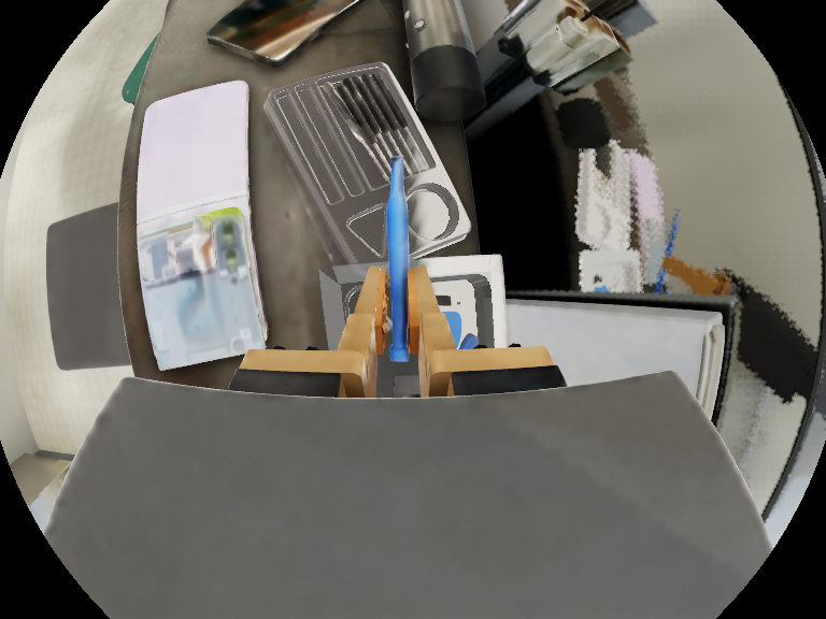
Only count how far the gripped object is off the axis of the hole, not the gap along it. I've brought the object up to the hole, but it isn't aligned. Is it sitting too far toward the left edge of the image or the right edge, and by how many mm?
The left edge, 5.1 mm
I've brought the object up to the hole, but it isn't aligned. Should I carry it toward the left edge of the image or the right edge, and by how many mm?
The right edge, 5.1 mm
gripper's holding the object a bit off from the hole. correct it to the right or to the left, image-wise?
to the right
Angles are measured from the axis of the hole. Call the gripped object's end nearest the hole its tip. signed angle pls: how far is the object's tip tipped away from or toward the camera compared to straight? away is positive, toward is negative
+9°
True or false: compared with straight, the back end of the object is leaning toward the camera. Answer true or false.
true
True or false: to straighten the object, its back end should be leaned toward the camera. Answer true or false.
false
